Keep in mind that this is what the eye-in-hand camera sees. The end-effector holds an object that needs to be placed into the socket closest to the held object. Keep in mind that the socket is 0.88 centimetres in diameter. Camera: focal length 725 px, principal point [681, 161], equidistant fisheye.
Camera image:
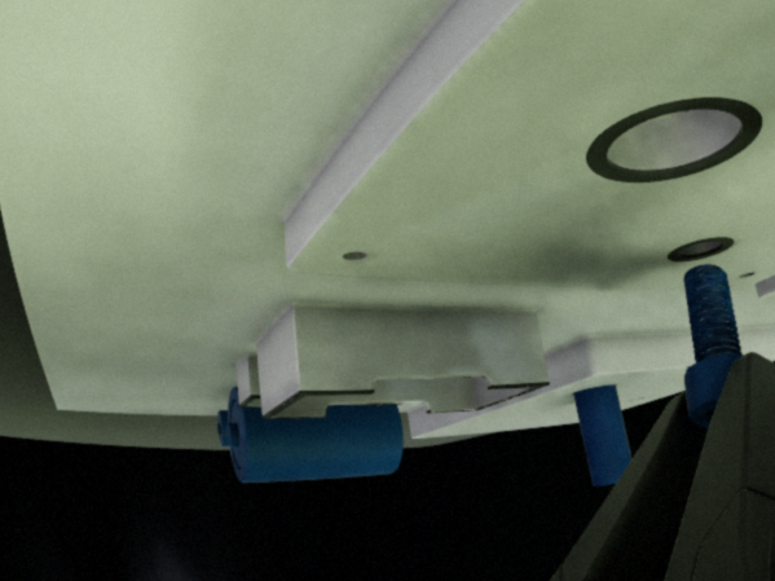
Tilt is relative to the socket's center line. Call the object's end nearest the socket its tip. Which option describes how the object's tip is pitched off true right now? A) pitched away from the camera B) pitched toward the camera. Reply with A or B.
A
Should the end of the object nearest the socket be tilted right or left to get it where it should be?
left
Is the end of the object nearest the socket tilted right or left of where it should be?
right
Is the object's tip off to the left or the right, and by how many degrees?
The right, 4°
